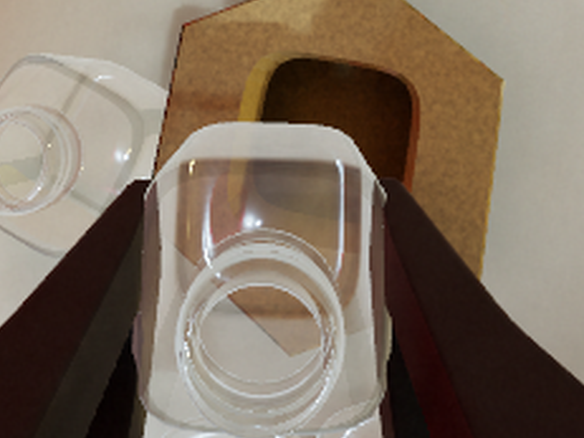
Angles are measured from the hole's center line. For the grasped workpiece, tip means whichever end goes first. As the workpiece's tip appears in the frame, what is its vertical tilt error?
Tip tilted up

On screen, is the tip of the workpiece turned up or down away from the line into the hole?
up

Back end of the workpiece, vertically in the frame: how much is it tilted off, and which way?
4°, down

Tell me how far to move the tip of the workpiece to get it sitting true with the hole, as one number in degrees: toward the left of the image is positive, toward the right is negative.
-6°

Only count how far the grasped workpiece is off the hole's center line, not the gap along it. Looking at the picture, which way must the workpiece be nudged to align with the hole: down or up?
Up

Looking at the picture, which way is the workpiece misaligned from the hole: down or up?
Down

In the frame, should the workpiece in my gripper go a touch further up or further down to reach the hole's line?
up

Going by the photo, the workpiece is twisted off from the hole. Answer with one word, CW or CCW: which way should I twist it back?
CW

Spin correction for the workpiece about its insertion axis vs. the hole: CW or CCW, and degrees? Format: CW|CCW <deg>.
CW 8

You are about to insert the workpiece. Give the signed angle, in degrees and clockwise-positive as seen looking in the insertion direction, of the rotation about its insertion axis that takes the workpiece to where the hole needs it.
+8°

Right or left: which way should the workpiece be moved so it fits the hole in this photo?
right
